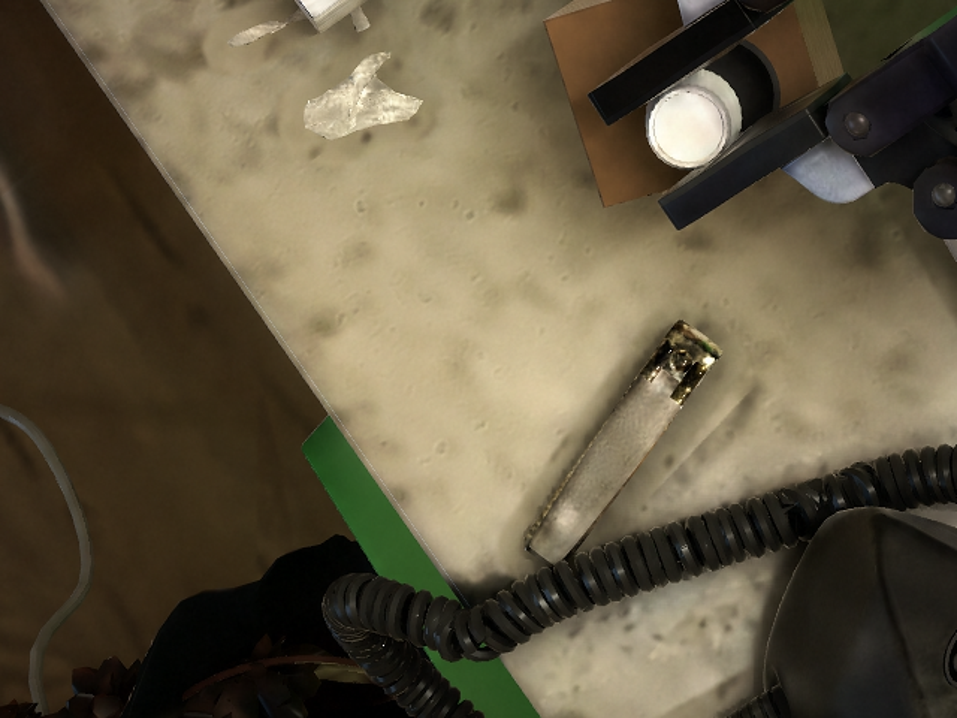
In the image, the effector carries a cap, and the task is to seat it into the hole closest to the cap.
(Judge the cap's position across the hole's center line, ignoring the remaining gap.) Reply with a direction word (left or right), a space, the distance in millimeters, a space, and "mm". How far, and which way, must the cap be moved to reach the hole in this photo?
right 3.6 mm
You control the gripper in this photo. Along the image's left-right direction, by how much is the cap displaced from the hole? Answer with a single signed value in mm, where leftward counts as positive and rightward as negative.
+3.6 mm
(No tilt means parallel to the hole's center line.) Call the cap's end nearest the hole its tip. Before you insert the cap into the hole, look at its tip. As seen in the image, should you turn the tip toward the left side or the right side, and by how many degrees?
The right side, 9 degrees
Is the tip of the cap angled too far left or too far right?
Too far left
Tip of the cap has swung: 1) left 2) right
1
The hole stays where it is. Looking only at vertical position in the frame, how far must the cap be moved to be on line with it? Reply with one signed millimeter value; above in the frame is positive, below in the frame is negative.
+3.1 mm
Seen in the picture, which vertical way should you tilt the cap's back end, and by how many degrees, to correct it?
Down, 7°
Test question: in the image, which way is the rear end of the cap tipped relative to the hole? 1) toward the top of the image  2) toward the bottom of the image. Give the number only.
1
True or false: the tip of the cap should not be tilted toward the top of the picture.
False
